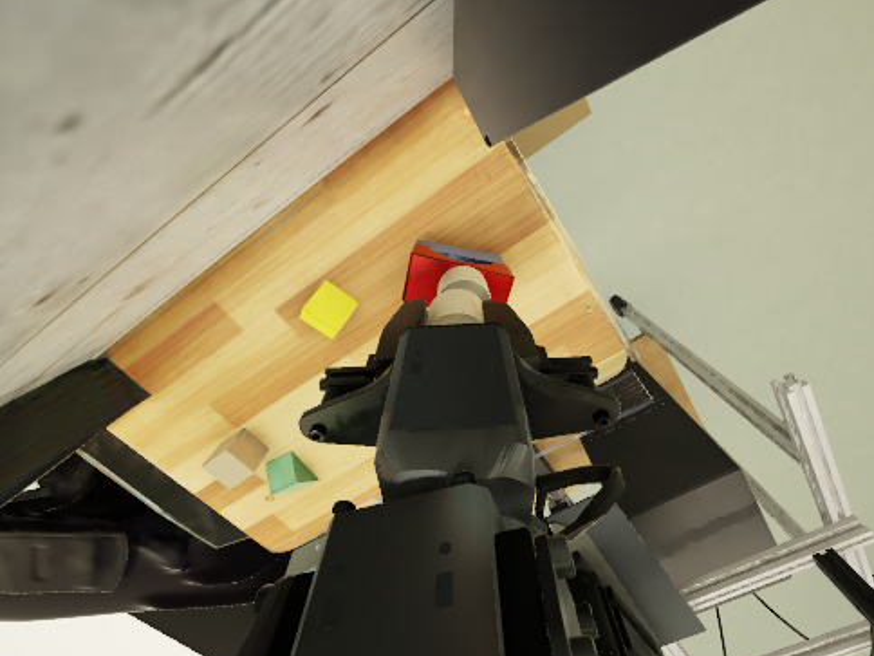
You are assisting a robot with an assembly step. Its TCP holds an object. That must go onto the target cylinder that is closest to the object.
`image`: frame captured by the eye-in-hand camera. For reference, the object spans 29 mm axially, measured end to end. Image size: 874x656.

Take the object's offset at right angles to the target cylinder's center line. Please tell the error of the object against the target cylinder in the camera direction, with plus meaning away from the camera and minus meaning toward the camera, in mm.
+1.7 mm
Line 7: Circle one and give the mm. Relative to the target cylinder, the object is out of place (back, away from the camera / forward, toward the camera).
Back, away from the camera, 1.7 mm
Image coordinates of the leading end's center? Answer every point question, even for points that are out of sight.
(457, 315)
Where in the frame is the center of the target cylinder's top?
(464, 307)
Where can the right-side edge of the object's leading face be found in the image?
(486, 314)
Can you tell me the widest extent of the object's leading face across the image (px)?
58
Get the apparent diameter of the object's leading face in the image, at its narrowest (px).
53
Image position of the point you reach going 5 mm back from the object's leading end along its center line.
(457, 320)
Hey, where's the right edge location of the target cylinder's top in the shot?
(492, 305)
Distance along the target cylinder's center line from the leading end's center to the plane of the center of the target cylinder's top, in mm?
Hard to tell at this size: about 0 to 18 mm. A closer look would help.
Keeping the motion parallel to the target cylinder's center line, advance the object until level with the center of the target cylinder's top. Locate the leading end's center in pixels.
(457, 310)
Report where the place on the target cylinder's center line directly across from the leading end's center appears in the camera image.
(464, 312)
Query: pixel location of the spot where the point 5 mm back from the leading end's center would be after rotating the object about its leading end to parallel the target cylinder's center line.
(457, 319)
